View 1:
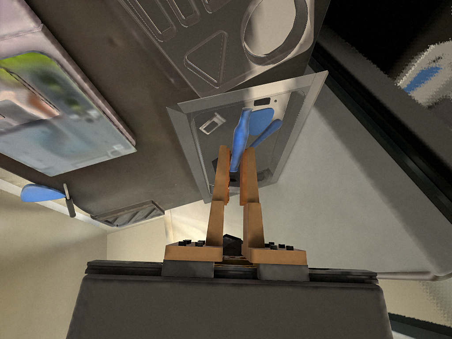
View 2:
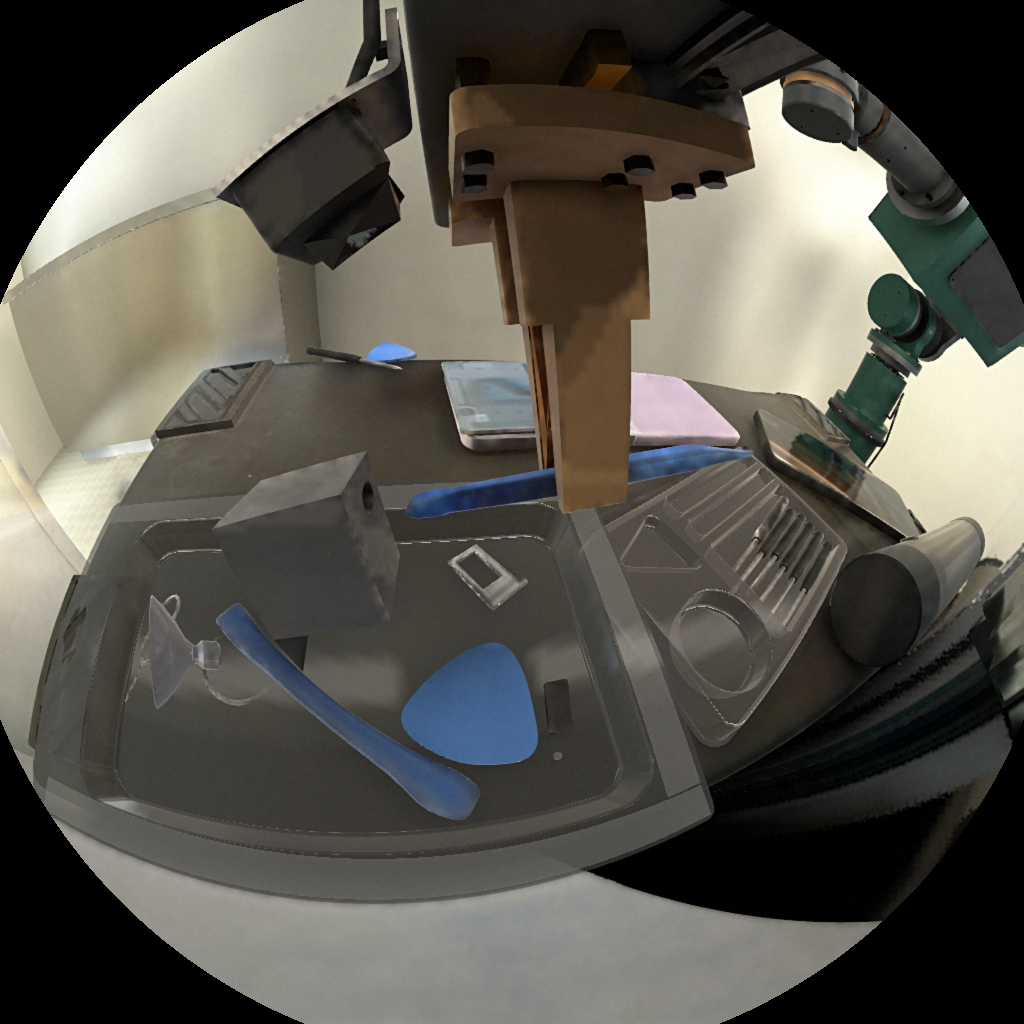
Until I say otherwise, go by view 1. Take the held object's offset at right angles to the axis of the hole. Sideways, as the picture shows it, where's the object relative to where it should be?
Too far left
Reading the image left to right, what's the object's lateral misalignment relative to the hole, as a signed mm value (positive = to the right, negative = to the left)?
-1.4 mm
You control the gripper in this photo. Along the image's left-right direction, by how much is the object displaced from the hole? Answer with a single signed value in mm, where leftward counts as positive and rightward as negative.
+1.4 mm
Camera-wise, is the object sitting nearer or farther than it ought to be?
farther
